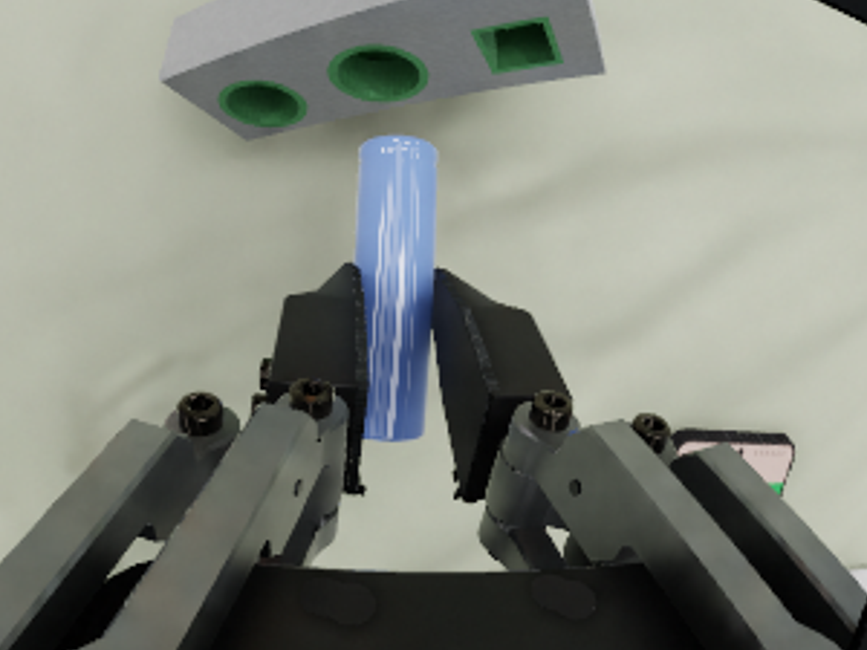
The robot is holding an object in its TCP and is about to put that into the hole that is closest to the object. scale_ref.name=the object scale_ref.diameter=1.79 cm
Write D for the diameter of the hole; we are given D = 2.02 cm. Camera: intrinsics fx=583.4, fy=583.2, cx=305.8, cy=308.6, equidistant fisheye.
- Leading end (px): (398, 146)
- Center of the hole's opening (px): (378, 75)
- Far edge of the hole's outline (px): (377, 97)
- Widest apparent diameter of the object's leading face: 78 px
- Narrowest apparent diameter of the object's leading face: 25 px
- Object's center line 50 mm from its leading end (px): (388, 367)
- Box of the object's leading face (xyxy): [359, 133, 437, 158]
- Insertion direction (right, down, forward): [0.10, -0.97, 0.21]
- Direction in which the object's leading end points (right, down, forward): [0.06, -1.00, 0.04]
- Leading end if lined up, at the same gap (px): (374, 145)
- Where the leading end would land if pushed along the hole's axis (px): (401, 76)
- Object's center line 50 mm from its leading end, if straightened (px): (384, 365)
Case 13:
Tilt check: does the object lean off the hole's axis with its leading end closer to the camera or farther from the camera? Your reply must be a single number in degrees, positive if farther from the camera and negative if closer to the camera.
-10
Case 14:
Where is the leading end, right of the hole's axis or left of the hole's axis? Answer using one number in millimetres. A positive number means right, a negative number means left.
6
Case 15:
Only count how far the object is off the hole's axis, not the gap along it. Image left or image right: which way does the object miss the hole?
Image right
